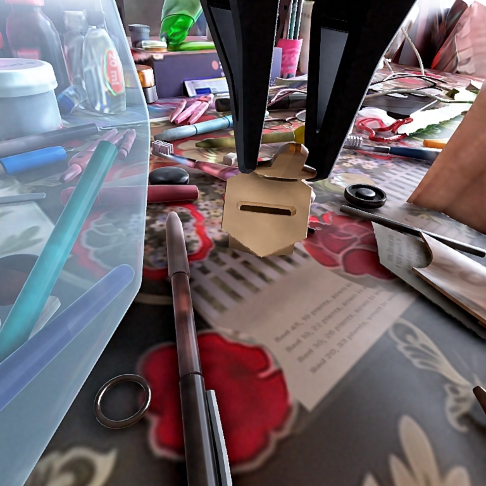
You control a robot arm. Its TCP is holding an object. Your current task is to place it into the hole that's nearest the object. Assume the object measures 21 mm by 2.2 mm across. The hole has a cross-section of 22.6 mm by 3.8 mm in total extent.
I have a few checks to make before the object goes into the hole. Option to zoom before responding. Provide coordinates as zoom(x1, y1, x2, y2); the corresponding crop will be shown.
zoom(200, 100, 350, 250)
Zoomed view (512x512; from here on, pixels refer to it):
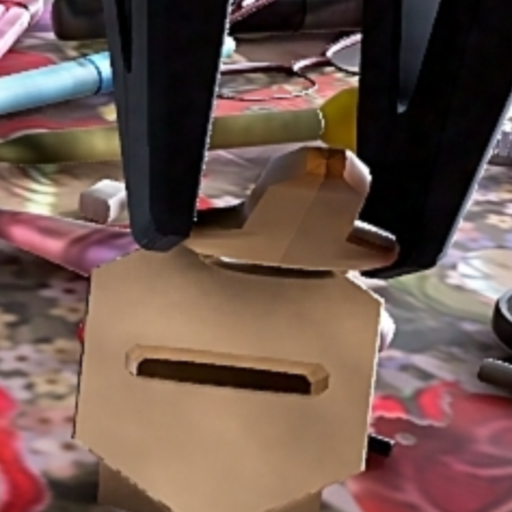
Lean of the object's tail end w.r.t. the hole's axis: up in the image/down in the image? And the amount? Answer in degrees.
down, 1 degree
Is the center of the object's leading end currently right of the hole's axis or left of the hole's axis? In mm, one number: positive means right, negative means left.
4.7
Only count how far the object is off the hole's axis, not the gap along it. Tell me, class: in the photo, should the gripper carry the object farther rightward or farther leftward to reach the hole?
It should carry it farther leftward.
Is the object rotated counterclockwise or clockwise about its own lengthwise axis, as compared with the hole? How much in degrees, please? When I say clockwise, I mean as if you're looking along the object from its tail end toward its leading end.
clockwise, 1 degree
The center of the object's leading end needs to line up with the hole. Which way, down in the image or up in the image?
down
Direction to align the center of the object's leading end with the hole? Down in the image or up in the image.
down
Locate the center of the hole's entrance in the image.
(226, 369)
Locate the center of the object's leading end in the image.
(269, 270)
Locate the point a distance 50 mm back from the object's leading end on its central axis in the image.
(317, 178)
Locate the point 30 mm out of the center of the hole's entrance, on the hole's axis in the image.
(233, 349)
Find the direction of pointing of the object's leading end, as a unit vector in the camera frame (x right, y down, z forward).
[0.04, -0.07, 1.00]
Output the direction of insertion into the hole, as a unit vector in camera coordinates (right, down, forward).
[0.05, -0.04, 1.00]
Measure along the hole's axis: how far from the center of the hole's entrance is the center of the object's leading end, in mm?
Can't tell exactly from nearly end-on: roughly 0 to 3 mm. A side view would help.
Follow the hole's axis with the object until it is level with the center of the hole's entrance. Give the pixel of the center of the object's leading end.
(269, 271)
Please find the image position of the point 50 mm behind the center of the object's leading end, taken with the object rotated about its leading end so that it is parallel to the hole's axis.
(313, 160)
